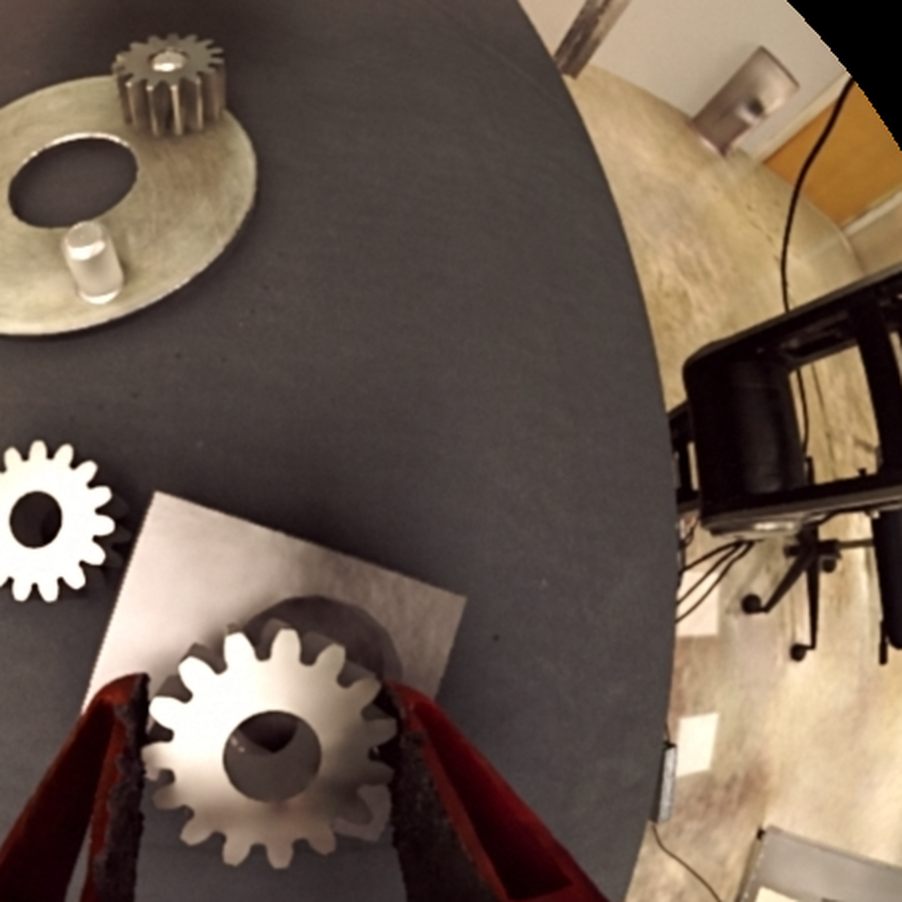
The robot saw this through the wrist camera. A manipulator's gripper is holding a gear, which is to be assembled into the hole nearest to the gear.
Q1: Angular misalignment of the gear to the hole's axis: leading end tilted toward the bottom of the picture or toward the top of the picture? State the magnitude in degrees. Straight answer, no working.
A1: down, 1°
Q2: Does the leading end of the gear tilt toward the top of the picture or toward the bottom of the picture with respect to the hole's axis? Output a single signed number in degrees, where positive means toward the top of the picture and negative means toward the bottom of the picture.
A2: -1
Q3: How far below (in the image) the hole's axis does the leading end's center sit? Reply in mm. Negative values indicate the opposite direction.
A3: 4.1
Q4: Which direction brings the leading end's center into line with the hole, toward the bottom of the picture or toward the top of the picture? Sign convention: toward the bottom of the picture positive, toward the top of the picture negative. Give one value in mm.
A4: -4.1
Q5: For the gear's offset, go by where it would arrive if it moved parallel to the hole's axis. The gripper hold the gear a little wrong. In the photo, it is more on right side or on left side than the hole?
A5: Left side
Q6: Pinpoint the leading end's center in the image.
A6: [261, 720]
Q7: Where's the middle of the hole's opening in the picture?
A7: [313, 688]
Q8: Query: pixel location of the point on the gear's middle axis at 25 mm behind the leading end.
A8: [271, 756]
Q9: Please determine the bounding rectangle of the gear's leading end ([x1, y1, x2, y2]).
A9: [157, 619, 360, 813]
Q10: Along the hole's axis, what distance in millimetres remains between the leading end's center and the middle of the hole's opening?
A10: Can't tell exactly from nearly end-on: probably 8 to 21 mm. A look from the side would help.
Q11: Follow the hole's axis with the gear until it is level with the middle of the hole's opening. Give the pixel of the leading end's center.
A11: [257, 707]
